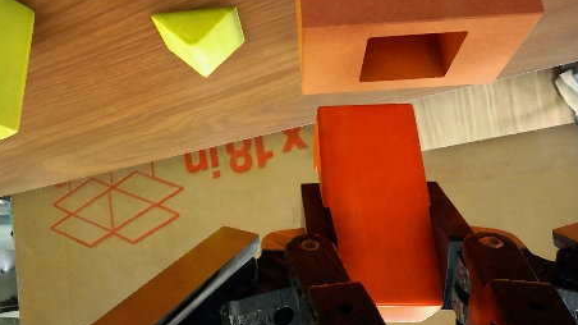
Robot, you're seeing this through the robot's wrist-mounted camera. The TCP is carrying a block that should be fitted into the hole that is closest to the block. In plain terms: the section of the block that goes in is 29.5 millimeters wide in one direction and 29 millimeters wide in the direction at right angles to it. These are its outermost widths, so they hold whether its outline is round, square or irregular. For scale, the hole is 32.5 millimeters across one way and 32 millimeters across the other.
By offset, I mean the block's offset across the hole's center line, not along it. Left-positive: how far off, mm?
19.3 mm
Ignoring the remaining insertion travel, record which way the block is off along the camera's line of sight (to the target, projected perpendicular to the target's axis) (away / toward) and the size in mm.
Toward, 9.1 mm
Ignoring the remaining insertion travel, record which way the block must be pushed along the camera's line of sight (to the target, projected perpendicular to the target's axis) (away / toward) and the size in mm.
Away, 9.1 mm
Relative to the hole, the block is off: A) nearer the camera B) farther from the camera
A
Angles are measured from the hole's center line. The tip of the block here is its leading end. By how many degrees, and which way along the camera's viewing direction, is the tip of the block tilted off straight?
6° away from the camera
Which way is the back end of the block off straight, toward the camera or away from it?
Toward the camera, by 6°.
